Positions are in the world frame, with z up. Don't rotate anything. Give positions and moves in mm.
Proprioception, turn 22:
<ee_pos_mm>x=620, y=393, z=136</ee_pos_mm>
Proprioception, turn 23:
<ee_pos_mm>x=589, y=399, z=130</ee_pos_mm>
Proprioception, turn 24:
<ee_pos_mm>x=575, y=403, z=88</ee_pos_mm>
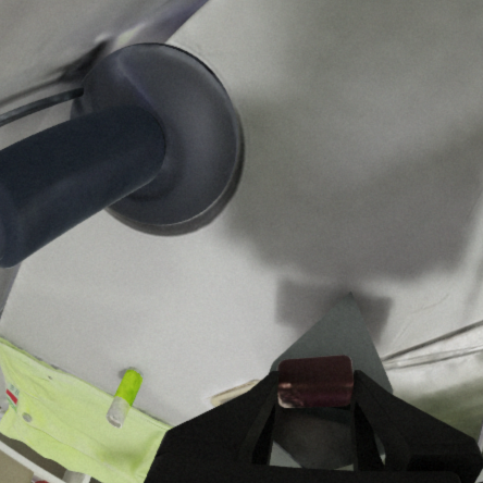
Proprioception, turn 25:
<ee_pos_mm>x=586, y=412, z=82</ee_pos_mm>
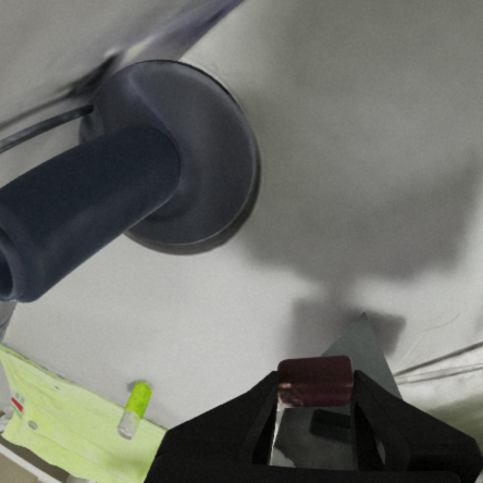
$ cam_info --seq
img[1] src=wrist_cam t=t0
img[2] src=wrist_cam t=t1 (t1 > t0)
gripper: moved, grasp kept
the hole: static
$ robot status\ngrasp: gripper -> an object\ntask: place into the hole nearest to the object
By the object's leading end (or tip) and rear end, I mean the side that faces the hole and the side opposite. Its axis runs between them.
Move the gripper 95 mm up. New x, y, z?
x=586, y=412, z=177
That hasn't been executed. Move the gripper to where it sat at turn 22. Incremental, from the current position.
x=34, y=-19, z=54
